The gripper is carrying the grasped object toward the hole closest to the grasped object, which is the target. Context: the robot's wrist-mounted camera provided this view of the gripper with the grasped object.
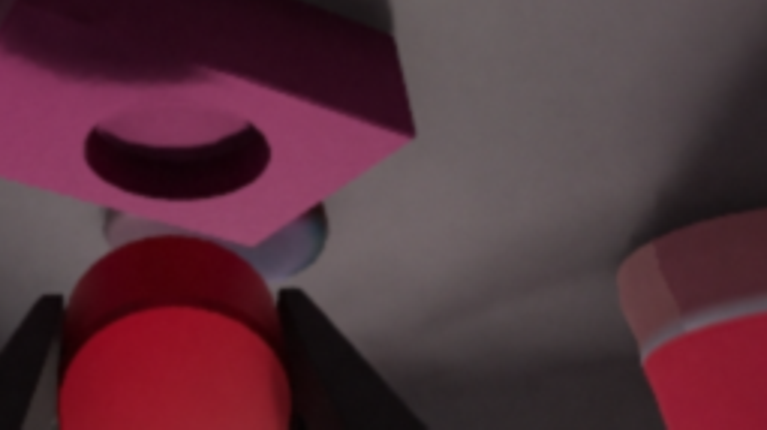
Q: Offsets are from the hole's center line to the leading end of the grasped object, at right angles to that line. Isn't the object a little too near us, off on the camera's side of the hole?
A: Yes

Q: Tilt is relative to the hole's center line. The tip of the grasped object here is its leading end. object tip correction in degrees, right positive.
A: 3

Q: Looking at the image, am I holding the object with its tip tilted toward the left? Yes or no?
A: Yes

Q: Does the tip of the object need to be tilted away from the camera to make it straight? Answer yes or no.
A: no

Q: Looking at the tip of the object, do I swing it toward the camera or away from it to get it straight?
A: Toward

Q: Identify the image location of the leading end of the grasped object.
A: [171, 331]

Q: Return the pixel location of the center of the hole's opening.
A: [176, 155]

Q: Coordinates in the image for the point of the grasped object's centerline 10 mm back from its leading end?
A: [173, 384]

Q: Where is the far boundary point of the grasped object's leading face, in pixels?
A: [173, 422]

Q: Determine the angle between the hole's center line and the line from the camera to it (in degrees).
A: 59

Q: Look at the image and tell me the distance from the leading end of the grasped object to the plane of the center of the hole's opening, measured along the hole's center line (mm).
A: 31.5

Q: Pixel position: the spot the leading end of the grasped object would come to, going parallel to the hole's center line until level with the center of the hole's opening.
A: [174, 136]

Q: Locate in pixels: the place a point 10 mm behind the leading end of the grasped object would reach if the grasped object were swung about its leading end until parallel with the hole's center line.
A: [169, 411]
